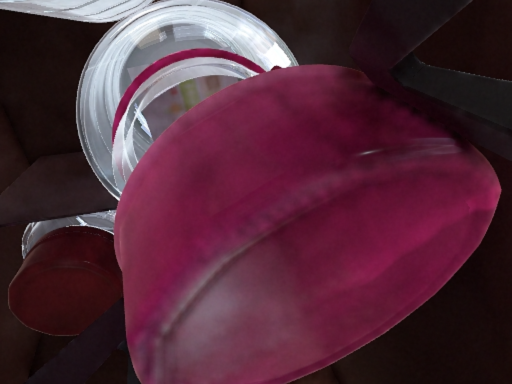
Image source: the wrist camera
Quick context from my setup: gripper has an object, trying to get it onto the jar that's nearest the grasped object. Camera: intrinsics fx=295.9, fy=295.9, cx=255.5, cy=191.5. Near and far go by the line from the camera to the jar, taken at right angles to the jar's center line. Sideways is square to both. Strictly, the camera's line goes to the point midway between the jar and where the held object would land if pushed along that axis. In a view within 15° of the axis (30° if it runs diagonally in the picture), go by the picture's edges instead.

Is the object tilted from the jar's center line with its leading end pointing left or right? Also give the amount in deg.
1° left

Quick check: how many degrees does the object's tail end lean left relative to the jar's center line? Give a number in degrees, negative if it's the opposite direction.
-1

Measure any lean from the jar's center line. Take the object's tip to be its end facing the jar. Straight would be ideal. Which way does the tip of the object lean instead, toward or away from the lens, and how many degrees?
Toward the lens, 15°

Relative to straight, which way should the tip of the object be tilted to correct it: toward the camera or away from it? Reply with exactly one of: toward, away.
away

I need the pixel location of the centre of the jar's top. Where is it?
[219, 169]

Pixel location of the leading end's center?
[280, 220]

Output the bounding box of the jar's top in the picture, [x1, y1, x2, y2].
[112, 64, 309, 249]

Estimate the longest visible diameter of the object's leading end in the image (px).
322

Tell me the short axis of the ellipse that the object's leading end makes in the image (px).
211

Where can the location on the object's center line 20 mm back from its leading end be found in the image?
[306, 263]

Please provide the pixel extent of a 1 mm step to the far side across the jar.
1.8

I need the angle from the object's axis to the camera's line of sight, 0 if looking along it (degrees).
53

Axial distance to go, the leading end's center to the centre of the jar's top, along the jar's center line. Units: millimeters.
52.1 mm

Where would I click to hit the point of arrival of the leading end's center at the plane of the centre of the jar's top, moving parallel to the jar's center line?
[247, 166]
